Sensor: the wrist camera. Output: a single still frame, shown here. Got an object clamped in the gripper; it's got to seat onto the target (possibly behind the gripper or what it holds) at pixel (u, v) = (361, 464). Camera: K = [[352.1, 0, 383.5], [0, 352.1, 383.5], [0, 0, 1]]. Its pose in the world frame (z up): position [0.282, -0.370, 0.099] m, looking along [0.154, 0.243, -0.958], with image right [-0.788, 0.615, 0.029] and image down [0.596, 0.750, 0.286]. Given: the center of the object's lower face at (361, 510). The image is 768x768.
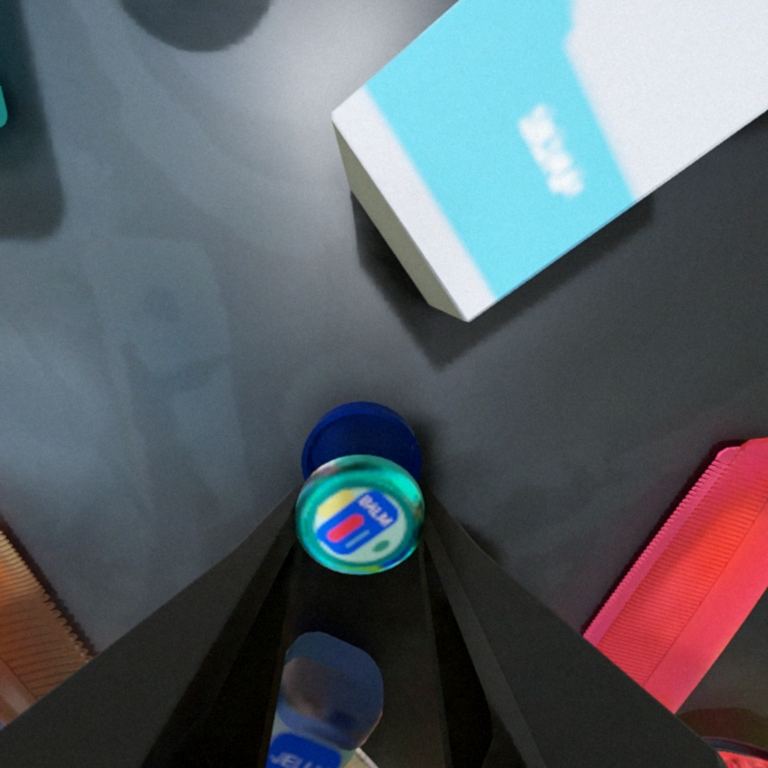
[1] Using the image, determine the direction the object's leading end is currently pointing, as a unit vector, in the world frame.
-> [-0.02, -0.04, -1.00]
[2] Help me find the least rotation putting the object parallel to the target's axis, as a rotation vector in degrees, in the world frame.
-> [2, -1, 0]
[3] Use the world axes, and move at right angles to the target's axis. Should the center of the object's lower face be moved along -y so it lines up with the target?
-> yes
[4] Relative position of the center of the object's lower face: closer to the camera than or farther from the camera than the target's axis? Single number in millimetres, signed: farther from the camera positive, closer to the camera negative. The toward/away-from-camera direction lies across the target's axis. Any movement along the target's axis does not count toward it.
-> 12.6
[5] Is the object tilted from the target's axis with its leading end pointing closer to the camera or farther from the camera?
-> closer
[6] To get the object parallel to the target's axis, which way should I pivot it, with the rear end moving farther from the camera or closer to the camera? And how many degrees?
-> closer, 2°
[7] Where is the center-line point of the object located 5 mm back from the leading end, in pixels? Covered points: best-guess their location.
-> (360, 522)
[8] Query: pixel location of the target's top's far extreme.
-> (358, 516)
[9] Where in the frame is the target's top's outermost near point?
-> (364, 407)
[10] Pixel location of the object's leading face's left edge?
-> (297, 508)
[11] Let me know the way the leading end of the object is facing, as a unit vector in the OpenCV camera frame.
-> [-0.04, -0.33, 0.94]
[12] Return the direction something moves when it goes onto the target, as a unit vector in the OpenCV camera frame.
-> [-0.03, -0.29, 0.96]
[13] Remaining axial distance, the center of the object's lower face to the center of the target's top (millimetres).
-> 3.6 mm
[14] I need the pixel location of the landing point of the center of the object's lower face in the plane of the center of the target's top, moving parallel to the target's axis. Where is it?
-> (361, 502)
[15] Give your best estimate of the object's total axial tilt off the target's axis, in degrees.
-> 2°
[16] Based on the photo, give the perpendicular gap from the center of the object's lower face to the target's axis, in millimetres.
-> 12.6 mm
